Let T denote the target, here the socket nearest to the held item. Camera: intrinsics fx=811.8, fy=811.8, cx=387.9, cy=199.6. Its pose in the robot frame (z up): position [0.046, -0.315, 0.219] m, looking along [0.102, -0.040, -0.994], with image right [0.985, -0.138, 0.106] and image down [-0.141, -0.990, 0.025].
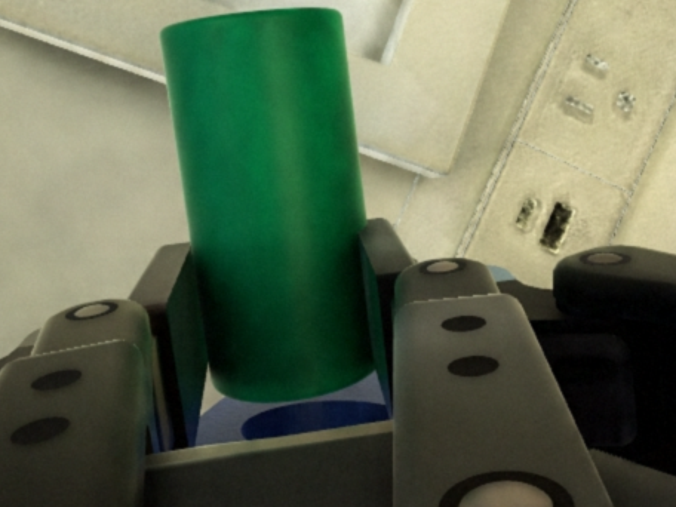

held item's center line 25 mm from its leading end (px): (279, 229)
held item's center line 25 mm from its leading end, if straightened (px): (296, 226)
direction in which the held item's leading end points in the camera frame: [0.12, 0.98, 0.14]
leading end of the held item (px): (298, 370)
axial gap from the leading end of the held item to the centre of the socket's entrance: 11.2 mm
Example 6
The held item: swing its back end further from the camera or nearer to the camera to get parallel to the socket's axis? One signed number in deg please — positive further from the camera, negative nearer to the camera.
6
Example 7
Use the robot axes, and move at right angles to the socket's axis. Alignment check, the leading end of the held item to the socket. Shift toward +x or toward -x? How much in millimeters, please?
5.1 mm +x
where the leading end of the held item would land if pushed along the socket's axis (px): (299, 434)
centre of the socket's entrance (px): (328, 424)
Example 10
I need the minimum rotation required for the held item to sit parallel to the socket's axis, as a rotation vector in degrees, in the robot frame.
[-6, 1, -7]
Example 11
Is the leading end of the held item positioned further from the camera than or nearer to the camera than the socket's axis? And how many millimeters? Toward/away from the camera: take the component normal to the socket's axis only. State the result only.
5.5 mm nearer
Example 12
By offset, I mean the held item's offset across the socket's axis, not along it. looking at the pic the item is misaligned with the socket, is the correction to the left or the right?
to the right
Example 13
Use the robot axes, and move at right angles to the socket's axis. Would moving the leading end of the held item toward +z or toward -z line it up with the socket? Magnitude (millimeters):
5.4 mm -z
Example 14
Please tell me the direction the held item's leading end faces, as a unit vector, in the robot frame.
[-0.01, -0.99, -0.11]
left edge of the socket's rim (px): (240, 427)
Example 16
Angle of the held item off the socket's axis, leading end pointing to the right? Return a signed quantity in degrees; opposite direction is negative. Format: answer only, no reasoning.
6
